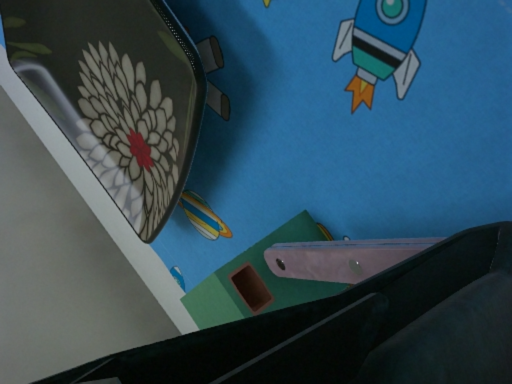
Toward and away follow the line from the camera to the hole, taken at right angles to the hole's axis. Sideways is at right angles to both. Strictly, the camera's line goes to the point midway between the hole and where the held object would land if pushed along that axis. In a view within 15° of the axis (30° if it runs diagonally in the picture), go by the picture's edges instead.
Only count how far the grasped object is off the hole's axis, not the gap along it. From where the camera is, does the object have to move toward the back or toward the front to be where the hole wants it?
front

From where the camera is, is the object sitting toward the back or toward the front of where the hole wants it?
back

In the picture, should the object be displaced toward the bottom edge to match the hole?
Yes

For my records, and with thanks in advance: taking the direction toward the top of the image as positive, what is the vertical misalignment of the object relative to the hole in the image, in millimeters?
+5.5 mm

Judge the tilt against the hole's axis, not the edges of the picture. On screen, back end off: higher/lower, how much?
Lower, 16°
